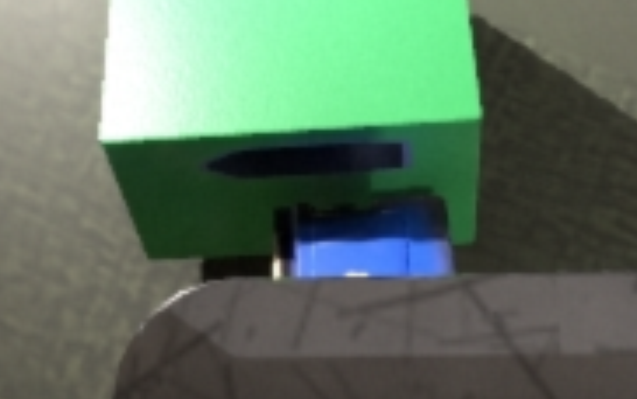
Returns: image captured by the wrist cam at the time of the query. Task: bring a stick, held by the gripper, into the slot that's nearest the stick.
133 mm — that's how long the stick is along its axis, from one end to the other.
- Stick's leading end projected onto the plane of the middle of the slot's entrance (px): (357, 191)
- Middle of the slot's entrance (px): (304, 160)
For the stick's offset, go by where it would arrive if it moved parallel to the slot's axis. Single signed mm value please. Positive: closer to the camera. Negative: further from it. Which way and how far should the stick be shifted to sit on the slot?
13
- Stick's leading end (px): (358, 206)
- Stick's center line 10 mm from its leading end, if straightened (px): (361, 252)
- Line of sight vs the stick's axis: 47°
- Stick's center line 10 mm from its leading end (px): (360, 245)
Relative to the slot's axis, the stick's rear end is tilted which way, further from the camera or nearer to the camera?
Nearer
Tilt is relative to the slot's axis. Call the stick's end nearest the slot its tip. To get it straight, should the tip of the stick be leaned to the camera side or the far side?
Lean it 14° to the camera side.
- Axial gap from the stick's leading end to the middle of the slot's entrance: 3 mm
